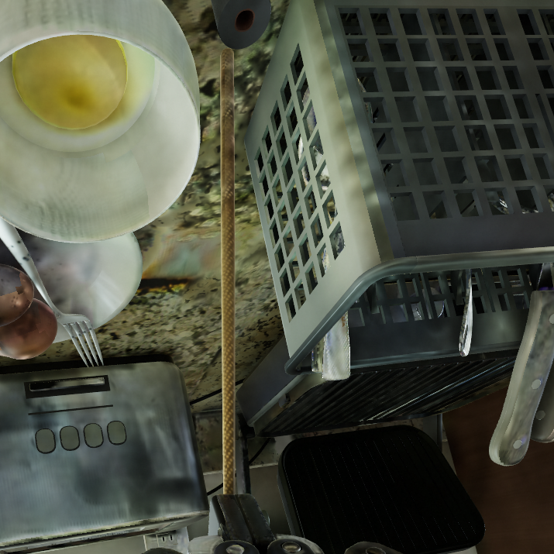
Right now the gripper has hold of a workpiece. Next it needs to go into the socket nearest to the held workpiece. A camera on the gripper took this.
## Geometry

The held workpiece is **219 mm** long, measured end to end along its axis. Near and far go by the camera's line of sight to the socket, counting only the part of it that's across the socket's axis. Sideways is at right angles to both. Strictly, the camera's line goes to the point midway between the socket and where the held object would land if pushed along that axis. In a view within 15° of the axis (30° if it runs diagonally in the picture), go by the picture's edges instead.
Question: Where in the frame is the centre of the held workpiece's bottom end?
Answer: (227, 53)
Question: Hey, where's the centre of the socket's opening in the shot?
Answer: (244, 20)
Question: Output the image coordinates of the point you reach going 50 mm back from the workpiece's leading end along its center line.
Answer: (227, 174)
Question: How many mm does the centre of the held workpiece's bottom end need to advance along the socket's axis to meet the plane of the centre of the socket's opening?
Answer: 10.0 mm
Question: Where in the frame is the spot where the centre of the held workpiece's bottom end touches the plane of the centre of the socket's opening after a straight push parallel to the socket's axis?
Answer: (222, 32)
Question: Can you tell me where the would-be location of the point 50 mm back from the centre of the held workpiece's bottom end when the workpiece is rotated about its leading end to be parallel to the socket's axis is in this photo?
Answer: (252, 164)
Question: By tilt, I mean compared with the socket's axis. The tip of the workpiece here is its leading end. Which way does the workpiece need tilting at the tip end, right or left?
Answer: Left
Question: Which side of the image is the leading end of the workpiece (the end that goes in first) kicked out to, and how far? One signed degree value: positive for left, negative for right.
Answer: -11°
